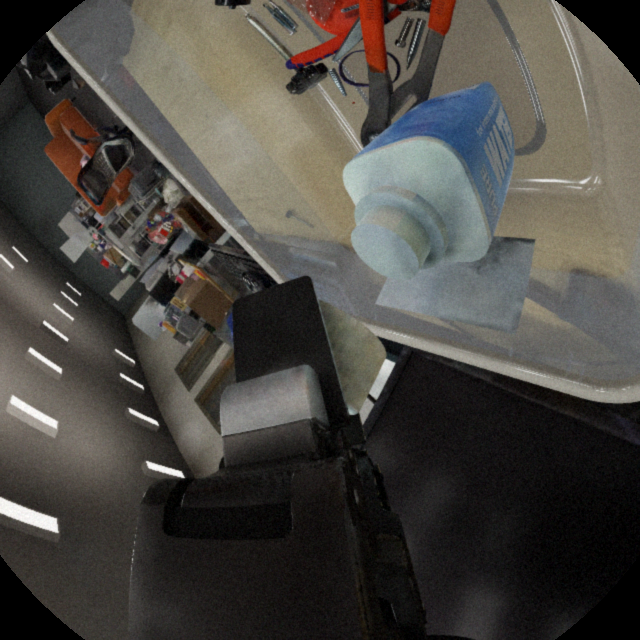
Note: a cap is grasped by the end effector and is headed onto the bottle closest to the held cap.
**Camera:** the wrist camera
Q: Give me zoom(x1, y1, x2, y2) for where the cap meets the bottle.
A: zoom(260, 180, 480, 400)
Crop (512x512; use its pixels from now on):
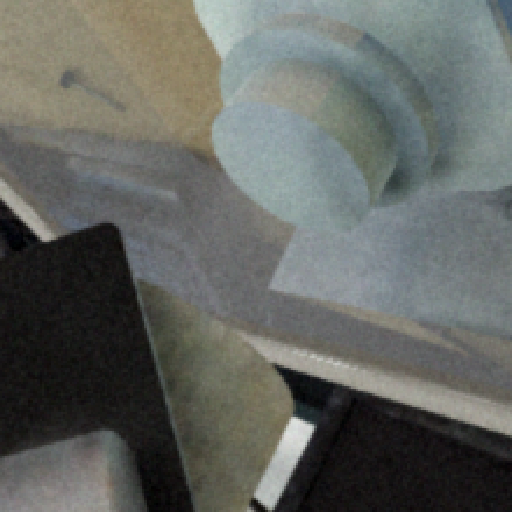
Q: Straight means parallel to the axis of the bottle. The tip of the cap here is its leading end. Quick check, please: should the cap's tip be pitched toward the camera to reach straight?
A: Yes
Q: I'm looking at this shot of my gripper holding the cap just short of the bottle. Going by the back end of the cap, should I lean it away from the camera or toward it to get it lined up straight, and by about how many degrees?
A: Away from the camera, 4°
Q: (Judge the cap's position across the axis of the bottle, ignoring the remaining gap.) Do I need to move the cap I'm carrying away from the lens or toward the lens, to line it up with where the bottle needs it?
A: I need to move it toward the lens.
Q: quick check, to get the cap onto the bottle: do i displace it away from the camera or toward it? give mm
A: toward the camera, 1.7 mm
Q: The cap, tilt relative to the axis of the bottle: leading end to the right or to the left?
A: left
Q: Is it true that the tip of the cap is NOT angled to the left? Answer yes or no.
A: no
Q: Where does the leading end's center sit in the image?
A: (158, 350)
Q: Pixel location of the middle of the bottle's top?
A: (287, 172)
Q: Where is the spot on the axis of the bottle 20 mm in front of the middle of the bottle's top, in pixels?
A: (220, 268)
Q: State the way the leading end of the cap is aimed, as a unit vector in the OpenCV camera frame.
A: [0.47, -0.82, 0.33]
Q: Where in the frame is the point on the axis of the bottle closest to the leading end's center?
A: (163, 349)
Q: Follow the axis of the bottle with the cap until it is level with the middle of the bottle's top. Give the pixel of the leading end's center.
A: (282, 175)
